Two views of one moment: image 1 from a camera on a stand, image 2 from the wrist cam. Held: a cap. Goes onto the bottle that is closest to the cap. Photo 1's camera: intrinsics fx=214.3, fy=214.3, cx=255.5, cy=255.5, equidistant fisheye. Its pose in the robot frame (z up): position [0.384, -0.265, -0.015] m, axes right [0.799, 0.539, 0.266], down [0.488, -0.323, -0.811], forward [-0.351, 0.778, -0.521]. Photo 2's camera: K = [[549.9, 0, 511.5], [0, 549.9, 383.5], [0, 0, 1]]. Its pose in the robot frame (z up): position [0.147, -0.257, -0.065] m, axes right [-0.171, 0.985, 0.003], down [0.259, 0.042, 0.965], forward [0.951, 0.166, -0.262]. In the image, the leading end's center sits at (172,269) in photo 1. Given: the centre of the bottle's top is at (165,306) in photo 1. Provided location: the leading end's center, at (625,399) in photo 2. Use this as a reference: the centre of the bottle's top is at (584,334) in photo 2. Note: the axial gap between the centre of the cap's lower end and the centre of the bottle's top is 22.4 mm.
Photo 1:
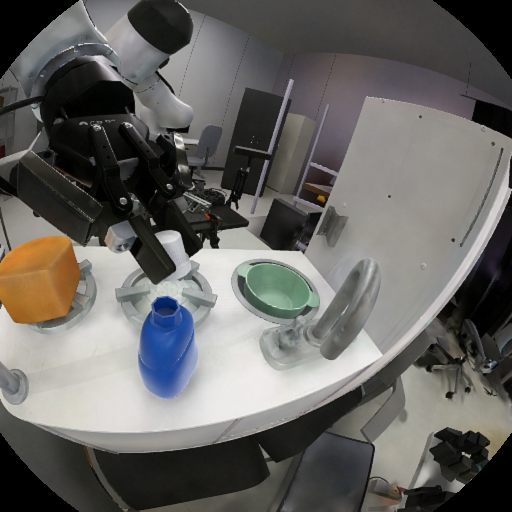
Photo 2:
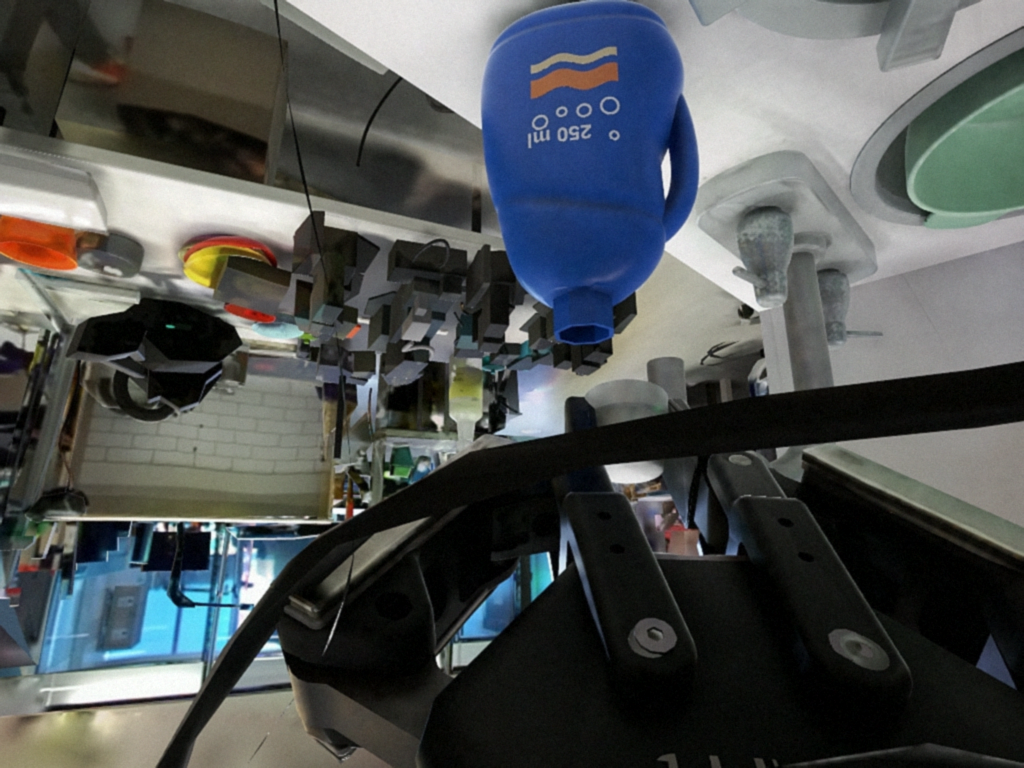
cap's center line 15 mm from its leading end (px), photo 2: (628,444)
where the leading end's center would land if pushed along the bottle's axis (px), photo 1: (171,294)
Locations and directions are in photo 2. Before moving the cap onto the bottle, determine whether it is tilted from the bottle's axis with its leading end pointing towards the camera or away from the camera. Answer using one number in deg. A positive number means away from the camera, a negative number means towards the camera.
+15
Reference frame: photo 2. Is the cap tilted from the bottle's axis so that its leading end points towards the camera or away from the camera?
away
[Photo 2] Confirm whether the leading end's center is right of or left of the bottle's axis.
right
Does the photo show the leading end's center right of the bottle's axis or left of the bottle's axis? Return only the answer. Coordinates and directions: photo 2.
right
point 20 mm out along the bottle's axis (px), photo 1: (165,284)
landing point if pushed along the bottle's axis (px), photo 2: (621,329)
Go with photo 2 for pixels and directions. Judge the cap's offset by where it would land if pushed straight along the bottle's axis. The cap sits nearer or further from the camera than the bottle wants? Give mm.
Nearer, 2.4 mm.
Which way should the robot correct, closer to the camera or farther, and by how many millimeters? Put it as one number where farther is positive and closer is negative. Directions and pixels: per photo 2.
+2.4 mm
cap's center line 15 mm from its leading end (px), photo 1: (167,248)
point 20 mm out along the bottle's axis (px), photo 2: (586,395)
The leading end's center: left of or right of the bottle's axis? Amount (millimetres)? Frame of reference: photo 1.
4.0 mm right
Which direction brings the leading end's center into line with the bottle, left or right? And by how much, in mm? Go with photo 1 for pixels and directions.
4.0 mm left
